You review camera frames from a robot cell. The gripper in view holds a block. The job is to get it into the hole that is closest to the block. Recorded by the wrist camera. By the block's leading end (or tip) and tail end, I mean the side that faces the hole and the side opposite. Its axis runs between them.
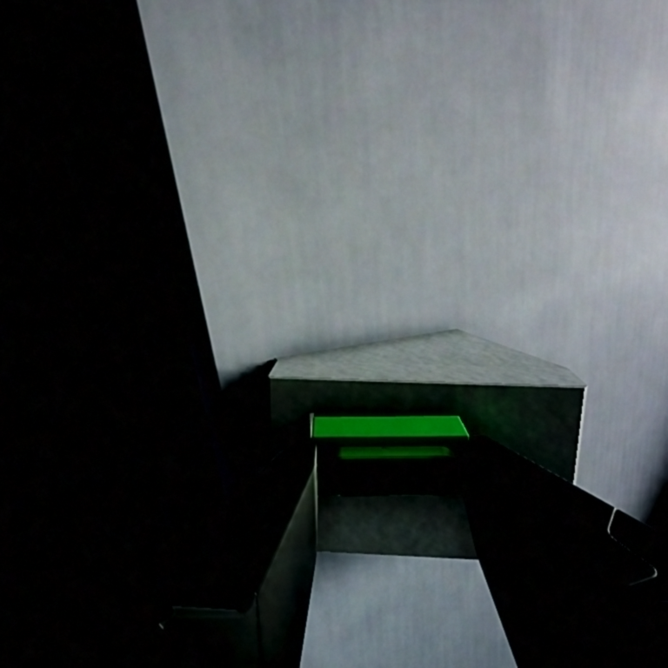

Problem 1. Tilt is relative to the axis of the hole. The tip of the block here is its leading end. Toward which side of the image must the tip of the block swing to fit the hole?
Right
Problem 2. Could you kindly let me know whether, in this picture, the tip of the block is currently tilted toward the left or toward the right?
The tip is tilted toward the left.
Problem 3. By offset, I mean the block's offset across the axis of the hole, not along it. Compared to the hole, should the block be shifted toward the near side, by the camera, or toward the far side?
Toward the far side, 5.4 mm.
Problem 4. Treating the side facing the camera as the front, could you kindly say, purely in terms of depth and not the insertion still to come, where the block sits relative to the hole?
In front of it
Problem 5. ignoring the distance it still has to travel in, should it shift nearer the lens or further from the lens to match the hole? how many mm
further from the lens, 5.4 mm
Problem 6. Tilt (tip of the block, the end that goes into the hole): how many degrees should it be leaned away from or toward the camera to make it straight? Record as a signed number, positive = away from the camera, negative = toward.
6°
